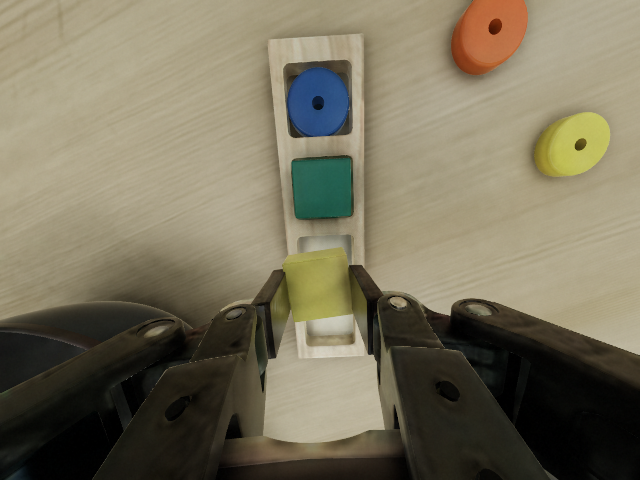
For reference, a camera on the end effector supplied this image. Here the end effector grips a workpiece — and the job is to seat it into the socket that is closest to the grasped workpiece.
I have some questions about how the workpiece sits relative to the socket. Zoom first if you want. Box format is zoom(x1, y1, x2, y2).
zoom(280, 220, 390, 330)
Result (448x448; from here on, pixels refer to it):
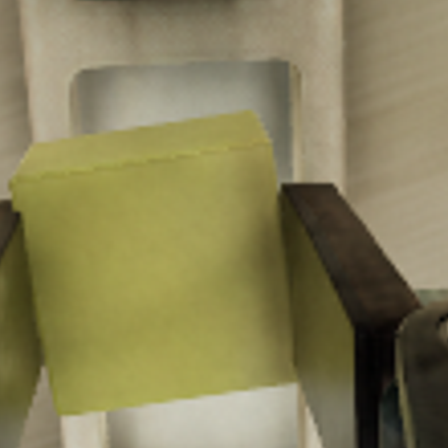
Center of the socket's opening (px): [189, 171]
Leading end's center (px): [160, 232]
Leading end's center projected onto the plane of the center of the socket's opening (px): [161, 170]
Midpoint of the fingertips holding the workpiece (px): [159, 262]
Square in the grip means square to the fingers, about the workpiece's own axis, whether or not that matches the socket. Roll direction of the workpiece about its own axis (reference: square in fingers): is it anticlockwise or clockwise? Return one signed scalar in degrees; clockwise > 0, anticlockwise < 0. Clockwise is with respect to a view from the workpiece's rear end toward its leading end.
-5
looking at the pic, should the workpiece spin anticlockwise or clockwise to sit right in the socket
clockwise
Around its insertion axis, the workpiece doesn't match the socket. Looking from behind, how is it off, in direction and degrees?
Counter-clockwise by 6°
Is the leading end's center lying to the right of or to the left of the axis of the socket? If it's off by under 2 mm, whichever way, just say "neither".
Left
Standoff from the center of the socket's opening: 25.9 mm
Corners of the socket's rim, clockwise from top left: [67, 68], [302, 56], [305, 268], [84, 279]
